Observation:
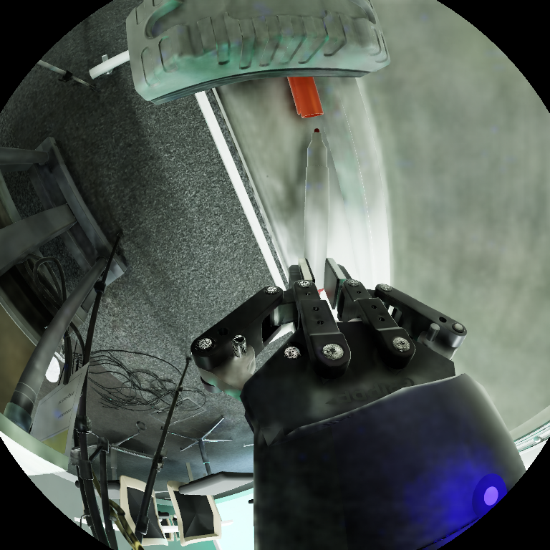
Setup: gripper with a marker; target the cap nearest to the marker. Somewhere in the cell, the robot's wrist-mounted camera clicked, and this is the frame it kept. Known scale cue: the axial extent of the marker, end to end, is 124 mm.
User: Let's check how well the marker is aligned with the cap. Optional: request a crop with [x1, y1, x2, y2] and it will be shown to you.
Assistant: [270, 70, 370, 170]
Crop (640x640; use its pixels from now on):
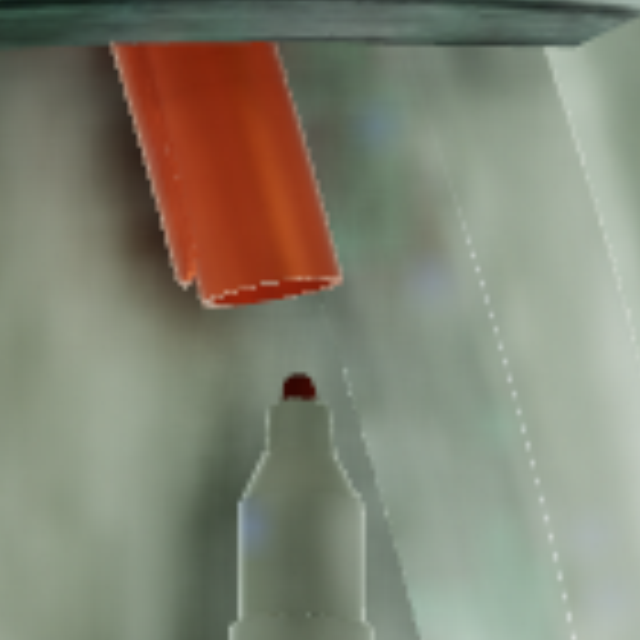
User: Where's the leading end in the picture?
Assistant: (298, 375)
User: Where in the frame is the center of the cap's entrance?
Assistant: (272, 291)
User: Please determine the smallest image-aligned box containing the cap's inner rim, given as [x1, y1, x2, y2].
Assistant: [211, 278, 334, 305]
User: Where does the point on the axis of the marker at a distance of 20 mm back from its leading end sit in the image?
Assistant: (301, 540)
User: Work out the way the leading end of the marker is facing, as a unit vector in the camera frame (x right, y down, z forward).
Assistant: [0.00, -0.95, -0.31]
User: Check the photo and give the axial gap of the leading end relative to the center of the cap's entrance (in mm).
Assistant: 10.3
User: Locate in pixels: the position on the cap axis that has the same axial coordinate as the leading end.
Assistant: (293, 376)
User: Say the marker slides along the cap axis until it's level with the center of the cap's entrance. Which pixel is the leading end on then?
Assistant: (278, 290)
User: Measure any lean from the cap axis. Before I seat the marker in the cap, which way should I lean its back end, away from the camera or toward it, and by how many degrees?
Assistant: Away from the camera, by 16 degrees.
